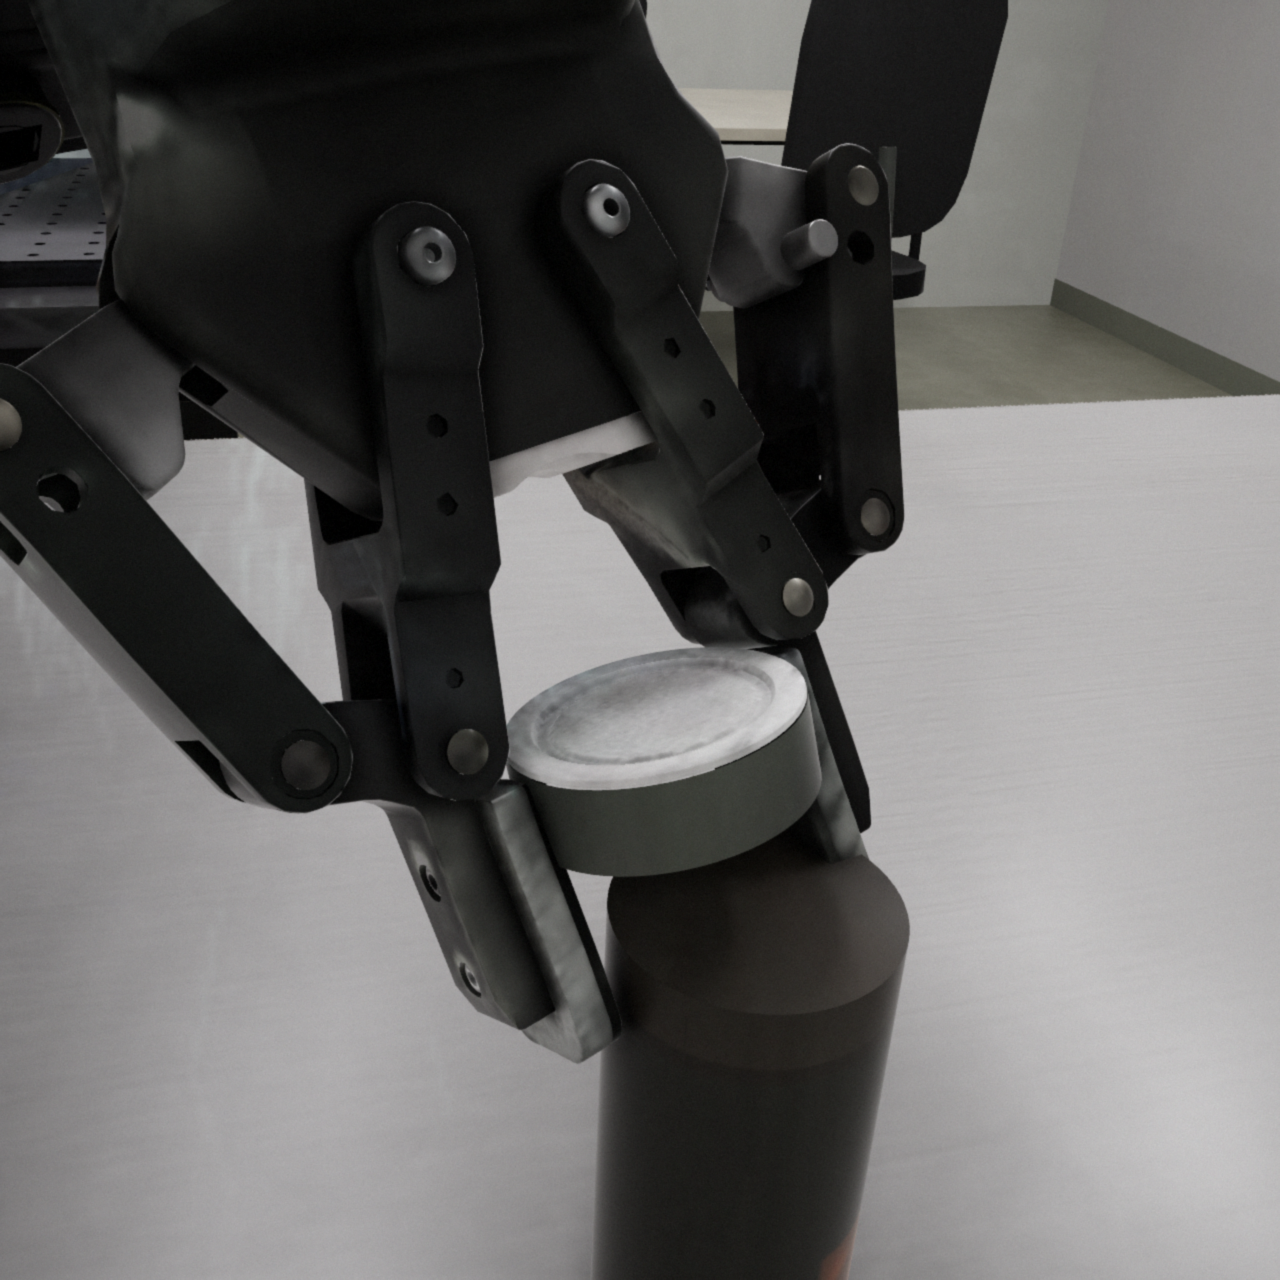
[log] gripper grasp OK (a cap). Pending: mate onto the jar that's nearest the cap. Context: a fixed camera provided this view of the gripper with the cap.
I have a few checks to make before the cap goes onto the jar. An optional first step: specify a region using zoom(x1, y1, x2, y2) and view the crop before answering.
zoom(260, 480, 1030, 1250)
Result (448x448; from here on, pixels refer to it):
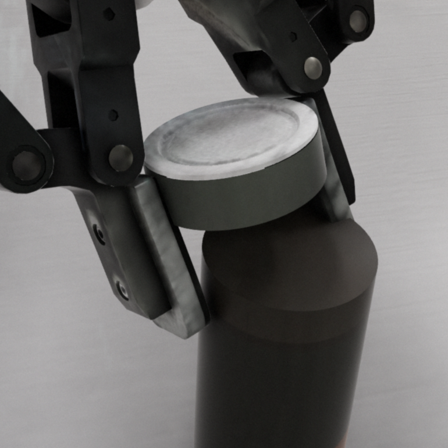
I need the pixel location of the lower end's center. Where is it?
x=238, y=183
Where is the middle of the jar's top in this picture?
x=289, y=248
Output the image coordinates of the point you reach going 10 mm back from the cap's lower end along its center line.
x=230, y=144
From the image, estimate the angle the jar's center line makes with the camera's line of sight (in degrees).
51.3
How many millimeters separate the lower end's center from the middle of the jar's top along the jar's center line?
12.6 mm
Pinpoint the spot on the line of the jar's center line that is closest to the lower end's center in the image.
x=294, y=203
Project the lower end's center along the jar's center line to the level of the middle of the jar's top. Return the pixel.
x=235, y=227
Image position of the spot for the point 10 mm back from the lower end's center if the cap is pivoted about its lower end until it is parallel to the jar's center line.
x=241, y=146
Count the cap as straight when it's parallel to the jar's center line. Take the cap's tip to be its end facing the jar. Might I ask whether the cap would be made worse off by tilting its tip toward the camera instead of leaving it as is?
Yes
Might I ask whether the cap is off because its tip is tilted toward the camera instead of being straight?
Yes
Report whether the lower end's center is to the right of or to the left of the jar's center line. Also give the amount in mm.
12.8 mm left
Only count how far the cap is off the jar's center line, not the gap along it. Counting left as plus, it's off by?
12.8 mm
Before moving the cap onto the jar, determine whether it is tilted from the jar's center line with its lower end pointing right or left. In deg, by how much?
14.4° right
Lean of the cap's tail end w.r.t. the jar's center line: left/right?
left
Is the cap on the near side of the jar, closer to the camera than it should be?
No
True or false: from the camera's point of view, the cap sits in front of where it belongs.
False
